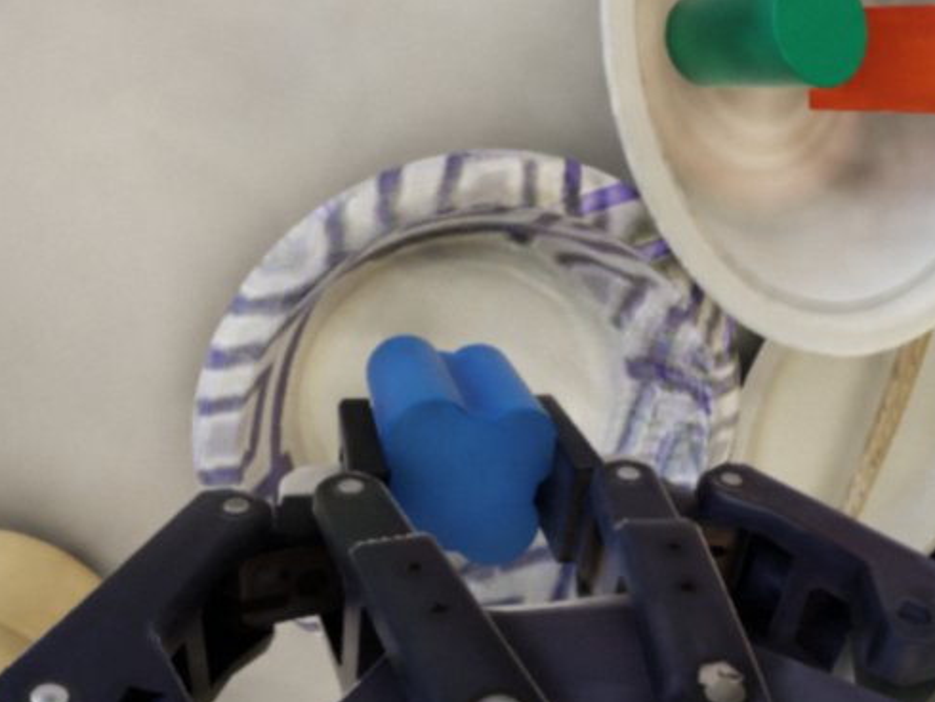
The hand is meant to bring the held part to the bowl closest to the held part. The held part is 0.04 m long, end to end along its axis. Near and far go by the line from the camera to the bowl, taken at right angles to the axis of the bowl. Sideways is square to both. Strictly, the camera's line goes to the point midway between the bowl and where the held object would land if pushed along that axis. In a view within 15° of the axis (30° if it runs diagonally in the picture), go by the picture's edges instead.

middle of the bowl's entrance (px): (490, 456)
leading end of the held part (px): (433, 409)
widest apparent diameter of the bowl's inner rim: 481 px
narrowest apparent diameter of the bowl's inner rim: 423 px
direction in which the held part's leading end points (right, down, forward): [0.02, -0.22, 0.98]
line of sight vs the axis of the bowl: 29°
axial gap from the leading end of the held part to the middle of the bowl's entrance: 1.9 mm
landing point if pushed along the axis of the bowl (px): (432, 406)
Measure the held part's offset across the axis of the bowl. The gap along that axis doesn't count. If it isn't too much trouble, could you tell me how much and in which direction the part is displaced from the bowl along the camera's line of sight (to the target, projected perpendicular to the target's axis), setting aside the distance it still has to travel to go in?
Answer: 19.6 mm toward the camera
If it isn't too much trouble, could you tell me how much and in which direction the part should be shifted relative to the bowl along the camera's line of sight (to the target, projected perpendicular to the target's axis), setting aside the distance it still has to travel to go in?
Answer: 19.6 mm away from the camera
